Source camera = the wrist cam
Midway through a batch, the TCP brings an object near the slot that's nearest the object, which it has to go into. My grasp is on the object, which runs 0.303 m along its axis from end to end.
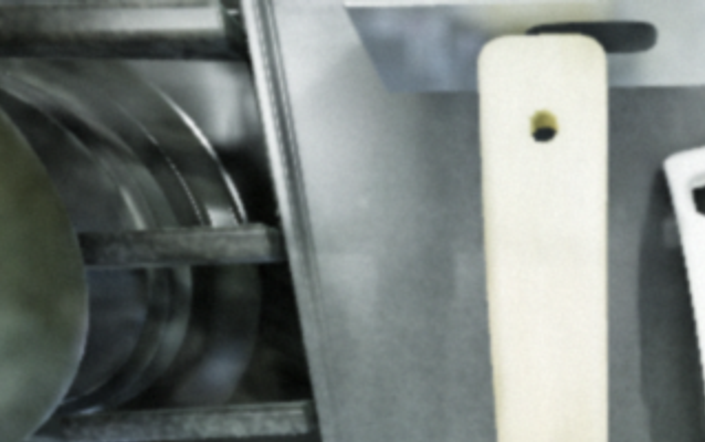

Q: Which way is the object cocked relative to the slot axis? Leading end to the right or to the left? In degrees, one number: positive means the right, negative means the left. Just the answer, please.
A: 0
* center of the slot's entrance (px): (591,38)
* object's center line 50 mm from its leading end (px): (550,292)
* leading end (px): (541,44)
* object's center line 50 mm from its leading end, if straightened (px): (550,284)

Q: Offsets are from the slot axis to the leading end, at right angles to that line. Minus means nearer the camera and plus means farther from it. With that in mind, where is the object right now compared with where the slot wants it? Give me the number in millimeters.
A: -1.2 mm

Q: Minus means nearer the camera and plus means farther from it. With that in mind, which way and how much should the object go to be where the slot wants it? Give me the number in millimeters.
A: +1.2 mm
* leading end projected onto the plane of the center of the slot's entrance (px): (541,35)
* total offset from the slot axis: 10.3 mm
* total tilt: 6°
